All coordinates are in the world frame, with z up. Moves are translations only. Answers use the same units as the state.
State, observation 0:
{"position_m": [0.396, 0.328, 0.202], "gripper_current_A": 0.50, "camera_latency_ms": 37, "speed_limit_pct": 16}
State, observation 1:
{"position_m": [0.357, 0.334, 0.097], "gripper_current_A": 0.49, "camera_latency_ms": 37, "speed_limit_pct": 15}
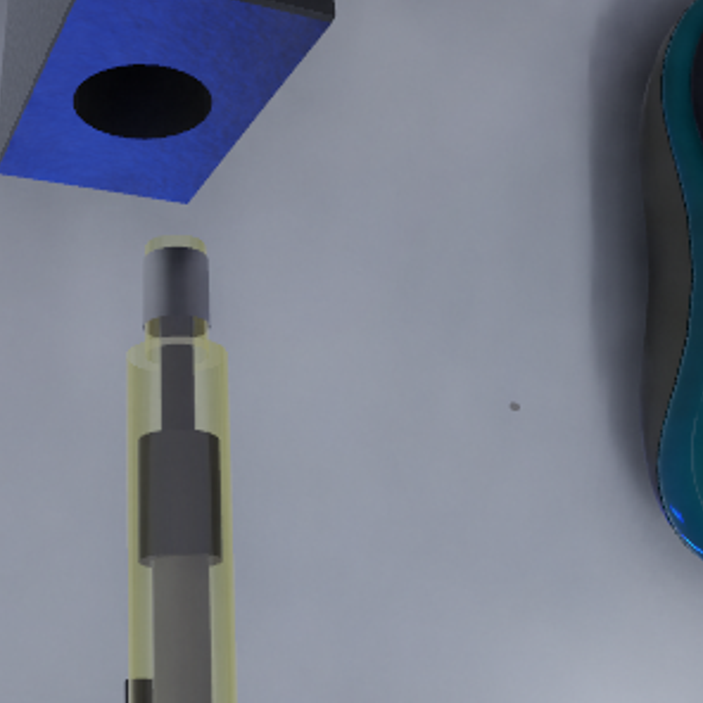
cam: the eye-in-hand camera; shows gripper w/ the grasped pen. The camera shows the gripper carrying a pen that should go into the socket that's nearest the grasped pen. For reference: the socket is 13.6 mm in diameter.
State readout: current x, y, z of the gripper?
[0.357, 0.334, 0.097]
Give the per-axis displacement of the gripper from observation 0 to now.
[-0.039, 0.006, -0.105]
